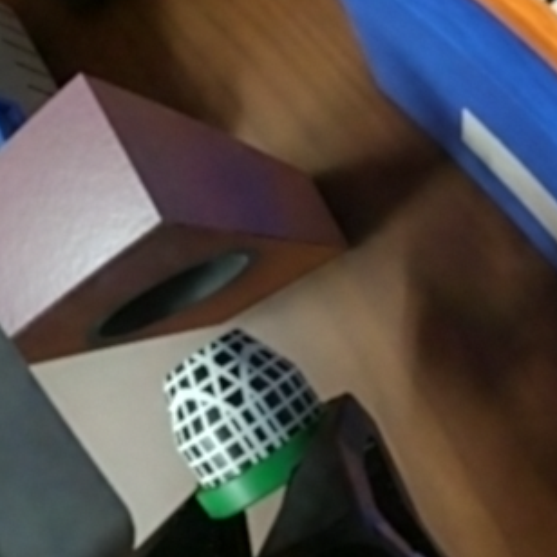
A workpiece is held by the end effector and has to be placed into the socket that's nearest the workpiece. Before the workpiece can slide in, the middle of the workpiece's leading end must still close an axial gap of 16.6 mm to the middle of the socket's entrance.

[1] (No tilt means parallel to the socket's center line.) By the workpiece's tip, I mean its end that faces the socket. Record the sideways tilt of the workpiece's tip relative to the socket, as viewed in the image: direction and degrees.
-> Left, 8°
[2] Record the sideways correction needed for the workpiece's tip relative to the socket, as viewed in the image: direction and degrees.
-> Right, 8°
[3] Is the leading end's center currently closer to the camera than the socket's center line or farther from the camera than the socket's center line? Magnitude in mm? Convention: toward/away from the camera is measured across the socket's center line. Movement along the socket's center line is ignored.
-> Hard to tell from this view: somewhere between 4.0 mm closer and 6.0 mm farther. A closer look or another angle would help.
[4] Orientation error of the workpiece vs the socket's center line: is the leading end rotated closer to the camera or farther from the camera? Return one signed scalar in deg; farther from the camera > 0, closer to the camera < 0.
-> -2
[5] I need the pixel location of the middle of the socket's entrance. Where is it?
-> (173, 297)
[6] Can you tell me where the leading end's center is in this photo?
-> (200, 354)
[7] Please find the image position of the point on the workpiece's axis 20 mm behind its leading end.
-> (243, 415)
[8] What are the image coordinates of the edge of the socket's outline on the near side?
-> (164, 280)
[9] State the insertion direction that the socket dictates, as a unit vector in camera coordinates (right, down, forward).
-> [-0.46, -0.89, 0.01]
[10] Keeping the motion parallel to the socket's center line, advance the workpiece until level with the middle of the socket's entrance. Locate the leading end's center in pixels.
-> (172, 300)
